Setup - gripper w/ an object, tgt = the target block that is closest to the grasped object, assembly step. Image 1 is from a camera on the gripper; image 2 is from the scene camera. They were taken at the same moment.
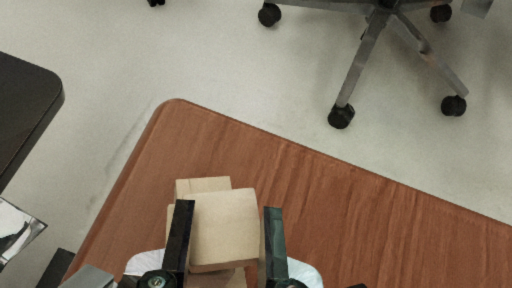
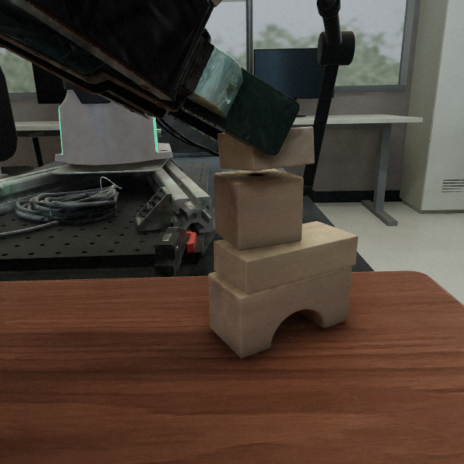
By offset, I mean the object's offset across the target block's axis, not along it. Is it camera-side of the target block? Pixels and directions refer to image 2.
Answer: Yes.
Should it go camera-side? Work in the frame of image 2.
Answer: No.
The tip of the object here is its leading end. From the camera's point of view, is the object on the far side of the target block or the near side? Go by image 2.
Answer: The near side
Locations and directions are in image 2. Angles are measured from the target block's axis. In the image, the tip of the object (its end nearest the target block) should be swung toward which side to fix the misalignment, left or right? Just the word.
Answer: left
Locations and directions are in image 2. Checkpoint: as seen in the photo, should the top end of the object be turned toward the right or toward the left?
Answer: right
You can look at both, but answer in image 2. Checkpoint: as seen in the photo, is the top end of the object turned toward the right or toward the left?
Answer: left
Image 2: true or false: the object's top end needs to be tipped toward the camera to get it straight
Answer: true
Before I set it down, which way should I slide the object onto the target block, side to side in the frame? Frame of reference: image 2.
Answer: Left
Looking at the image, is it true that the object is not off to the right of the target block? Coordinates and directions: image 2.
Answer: No
